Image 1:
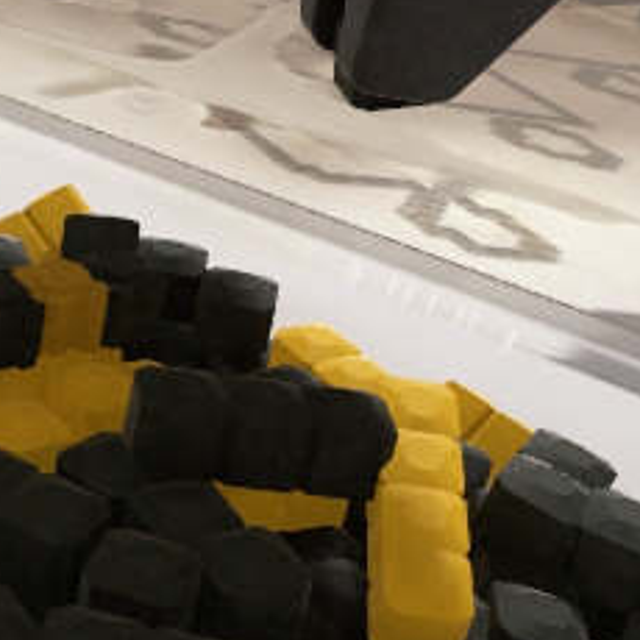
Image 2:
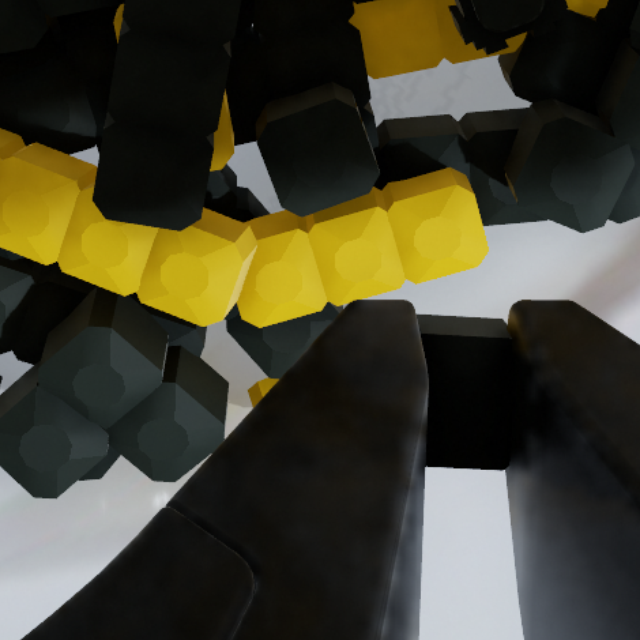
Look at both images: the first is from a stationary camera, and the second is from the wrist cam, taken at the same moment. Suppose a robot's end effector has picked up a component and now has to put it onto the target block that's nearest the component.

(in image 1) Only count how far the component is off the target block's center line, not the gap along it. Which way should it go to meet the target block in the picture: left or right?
Right
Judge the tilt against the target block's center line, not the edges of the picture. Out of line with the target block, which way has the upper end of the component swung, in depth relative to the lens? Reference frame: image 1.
Toward the lens
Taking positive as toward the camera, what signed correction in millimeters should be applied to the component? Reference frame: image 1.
+2.9 mm
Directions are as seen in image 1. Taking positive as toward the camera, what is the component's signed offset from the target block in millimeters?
-2.9 mm
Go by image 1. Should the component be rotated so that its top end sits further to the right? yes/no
yes
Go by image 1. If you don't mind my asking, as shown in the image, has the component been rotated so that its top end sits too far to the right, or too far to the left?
Its top end sits 8° too far to the left.
